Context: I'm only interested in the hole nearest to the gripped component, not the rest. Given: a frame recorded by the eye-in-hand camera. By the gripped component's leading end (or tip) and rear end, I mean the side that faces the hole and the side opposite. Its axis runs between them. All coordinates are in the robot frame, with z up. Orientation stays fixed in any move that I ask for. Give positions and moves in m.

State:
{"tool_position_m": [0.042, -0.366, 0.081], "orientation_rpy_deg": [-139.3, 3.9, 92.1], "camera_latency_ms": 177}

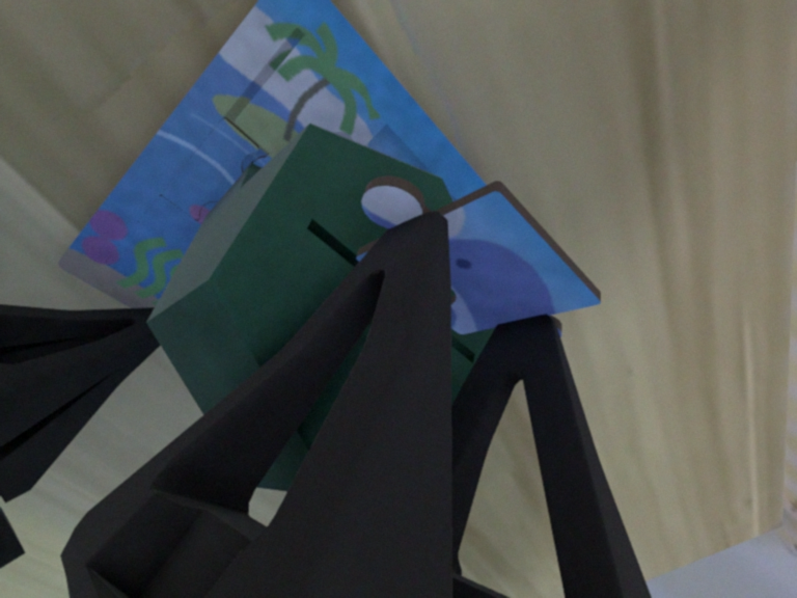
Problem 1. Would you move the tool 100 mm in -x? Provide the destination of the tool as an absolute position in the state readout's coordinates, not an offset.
[-0.058, -0.366, 0.081]
